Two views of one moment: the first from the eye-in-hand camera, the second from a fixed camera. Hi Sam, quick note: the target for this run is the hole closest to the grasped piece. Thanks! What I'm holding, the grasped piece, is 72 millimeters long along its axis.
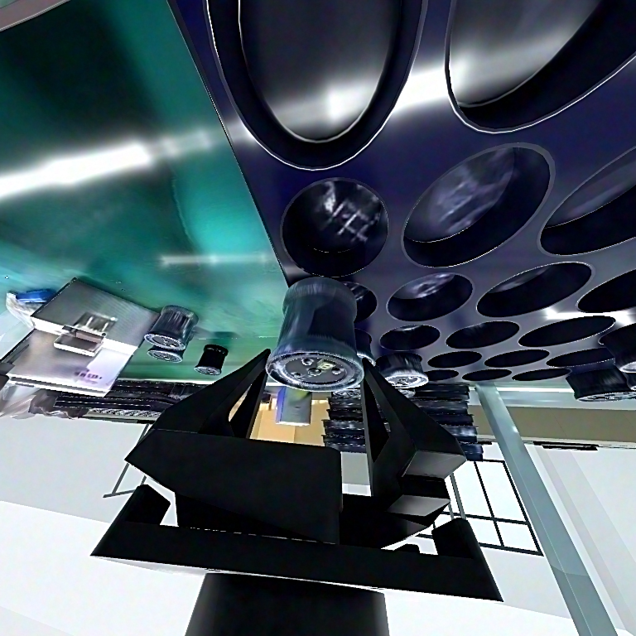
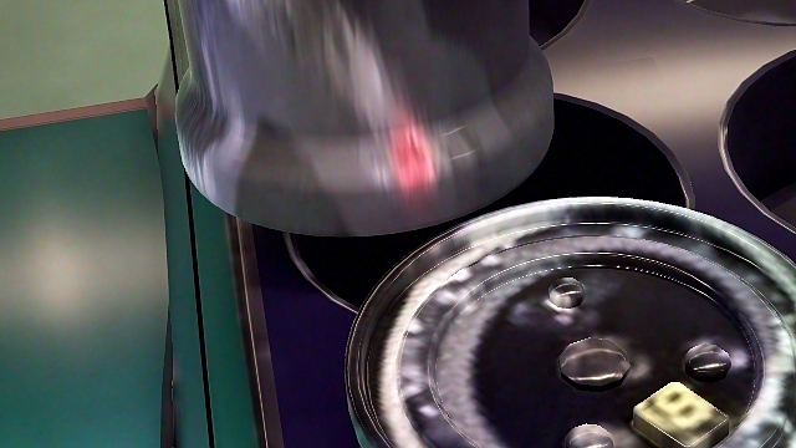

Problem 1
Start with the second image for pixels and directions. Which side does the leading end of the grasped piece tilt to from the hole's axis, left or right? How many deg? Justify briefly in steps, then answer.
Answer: Leading end at [367, 136]
20 mm back along its center line: [359, 43]
If it were straight, that would be at [359, 48]
The difference has a component of 0.5 px left
At about 5.45 px/mm, that's 0.5 / 5.45 = 0.1 mm
Its back end leans asin(0.1 / 20) = 0° that way
Final answer: 0°
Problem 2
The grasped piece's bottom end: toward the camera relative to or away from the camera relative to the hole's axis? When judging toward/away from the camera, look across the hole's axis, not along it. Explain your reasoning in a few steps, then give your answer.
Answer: The second image: leading end at [367, 136], hole at [486, 203]
The first image: leading end at [319, 305], hole at [341, 306]
Let g be the gap along the axis, d the offset away from the second image's camera, and s the offset to the right in the second image
s ≈ -21.5 mm
In the second image it looks 13.7 mm out along the axis: 0.79 g + 0.61 d + 0.02 s = 13.7
In the first image it looks -2.1 mm out along the axis: 0.79 g - 0.62 d + 0.04 s = -2.1
Solving: g = 8.2 mm, d = 12.5 mm
Final answer: Away
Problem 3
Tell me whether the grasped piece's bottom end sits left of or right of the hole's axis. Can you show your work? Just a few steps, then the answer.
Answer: Leading end at [367, 136], hole at [486, 203]
Gap along the axis ≈ 8.3 mm
Pushed straight in, it lands at [370, 171]
Its miss has a component of 113.3 px left
Scale that way ≈ 5.27 px/mm
Offset = 113.3 / 5.27 = 21.5 mm
Final answer: Left
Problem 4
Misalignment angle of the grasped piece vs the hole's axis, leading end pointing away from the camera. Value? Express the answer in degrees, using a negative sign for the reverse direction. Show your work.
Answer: If it were straight, the grasped piece would be seen about 54° from end-on
It's seen about 60° from end-on
Its back end leans 60 - 54 = 6° away from the camera, so its leading end points toward the camera
Final answer: -6
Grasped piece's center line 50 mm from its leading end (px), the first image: [316, 349]
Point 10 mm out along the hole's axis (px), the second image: [484, 160]
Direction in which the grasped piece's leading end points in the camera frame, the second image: [0.07, 0.83, 0.55]
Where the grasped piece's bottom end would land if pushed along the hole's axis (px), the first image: [320, 298]
